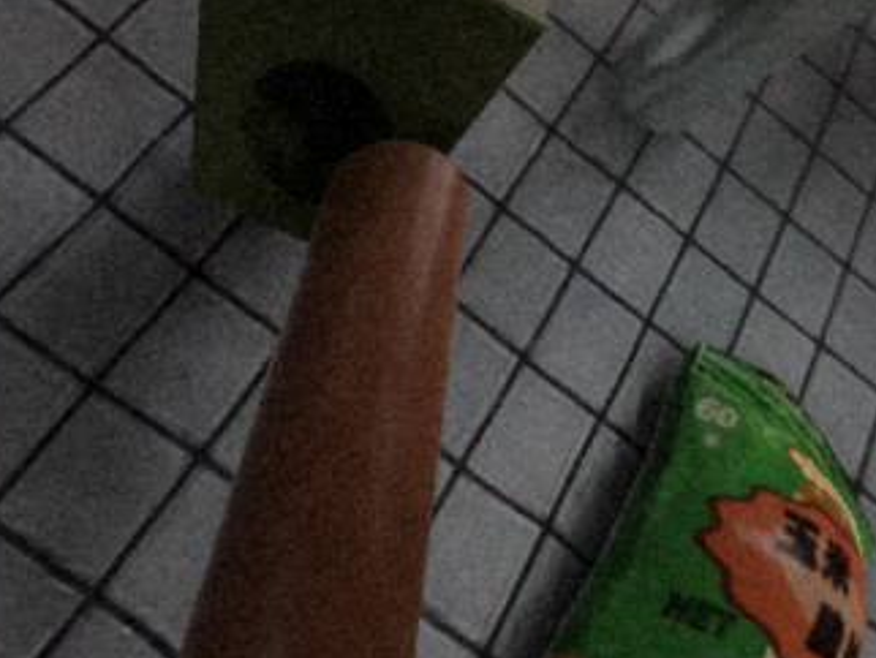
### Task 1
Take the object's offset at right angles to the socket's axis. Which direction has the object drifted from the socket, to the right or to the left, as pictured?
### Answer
It has drifted to the right.
